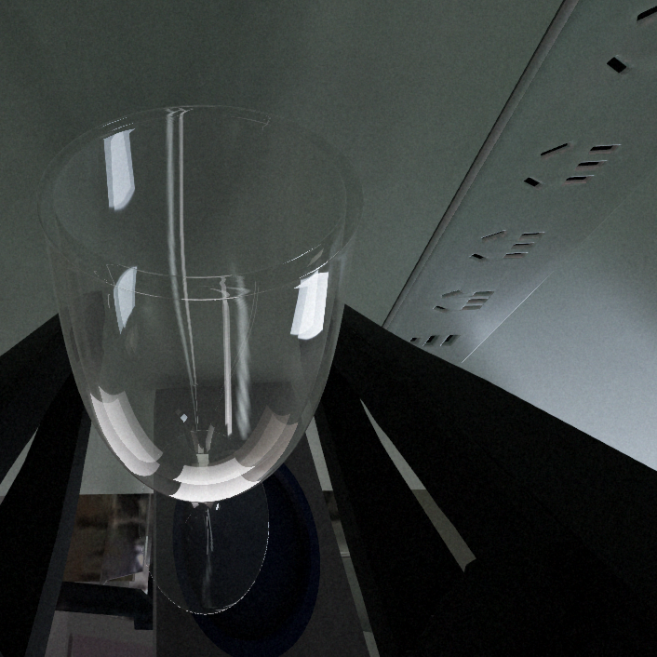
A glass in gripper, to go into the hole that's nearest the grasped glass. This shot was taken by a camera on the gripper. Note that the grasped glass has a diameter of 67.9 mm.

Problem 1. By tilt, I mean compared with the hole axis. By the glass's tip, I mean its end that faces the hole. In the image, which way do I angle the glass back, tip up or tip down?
Tip up
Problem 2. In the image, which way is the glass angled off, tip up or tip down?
Tip down
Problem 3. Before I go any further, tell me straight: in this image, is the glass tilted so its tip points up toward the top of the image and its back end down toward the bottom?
No
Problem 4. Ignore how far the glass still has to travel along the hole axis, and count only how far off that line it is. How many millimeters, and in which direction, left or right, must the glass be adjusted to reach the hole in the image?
23.7 mm, right
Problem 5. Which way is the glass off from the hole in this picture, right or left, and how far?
Left, 23.7 mm
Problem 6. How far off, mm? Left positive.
23.7 mm
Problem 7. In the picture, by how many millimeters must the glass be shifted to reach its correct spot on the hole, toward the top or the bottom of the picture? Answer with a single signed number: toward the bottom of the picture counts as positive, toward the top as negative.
+7.6 mm
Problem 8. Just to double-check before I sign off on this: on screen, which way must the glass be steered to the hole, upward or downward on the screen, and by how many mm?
Downward, 7.6 mm
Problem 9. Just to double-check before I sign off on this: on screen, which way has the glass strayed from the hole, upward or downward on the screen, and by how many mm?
Upward, 7.6 mm
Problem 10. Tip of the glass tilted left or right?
Right
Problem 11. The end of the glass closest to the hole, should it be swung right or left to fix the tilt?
It should be swung left.
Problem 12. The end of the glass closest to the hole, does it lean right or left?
It leans right.
